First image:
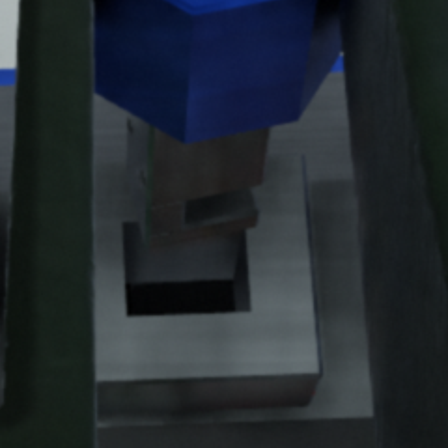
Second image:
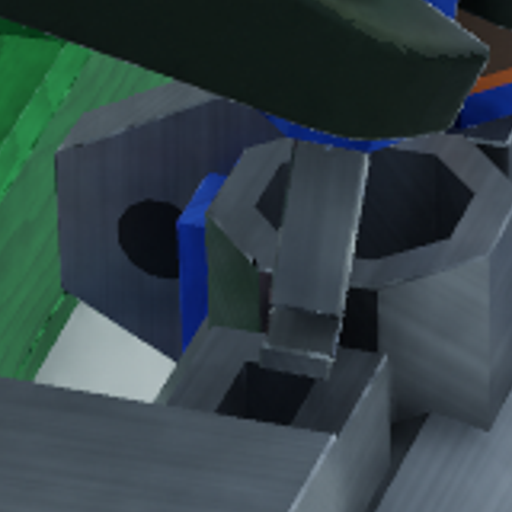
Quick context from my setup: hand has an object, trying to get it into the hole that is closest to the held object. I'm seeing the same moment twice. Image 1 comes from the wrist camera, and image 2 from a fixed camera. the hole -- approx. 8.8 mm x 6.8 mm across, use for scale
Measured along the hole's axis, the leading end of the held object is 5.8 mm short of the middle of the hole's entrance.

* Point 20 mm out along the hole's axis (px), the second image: (260, 195)
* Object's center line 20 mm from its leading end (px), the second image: (330, 155)
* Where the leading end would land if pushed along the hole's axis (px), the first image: (189, 220)
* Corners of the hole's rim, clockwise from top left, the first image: (121, 221), (245, 216), (251, 312), (126, 317)
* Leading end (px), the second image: (299, 347)
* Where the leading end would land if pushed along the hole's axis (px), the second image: (301, 404)

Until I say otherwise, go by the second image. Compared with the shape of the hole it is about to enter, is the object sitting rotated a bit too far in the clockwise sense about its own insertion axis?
No

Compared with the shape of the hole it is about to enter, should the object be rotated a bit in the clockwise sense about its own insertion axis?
Yes

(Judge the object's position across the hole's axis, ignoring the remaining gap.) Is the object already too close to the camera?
Yes

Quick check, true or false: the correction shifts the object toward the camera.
False
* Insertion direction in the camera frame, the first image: [0.04, 0.42, 0.91]
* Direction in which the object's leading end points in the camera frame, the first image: [0.03, 0.56, 0.83]
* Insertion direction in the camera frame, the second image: [0.02, 0.84, 0.54]

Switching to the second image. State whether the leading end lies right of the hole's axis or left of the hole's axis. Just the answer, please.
Right

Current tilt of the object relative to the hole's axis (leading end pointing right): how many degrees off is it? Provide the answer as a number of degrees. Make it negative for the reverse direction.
-8

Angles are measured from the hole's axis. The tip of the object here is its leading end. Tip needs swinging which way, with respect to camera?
Toward the camera.

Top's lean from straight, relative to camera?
4° toward the camera.
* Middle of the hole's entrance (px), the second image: (266, 395)
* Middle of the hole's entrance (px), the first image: (186, 266)
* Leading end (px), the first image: (192, 199)
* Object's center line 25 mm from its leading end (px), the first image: (205, 25)
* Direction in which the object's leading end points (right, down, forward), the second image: [-0.13, 0.80, 0.59]
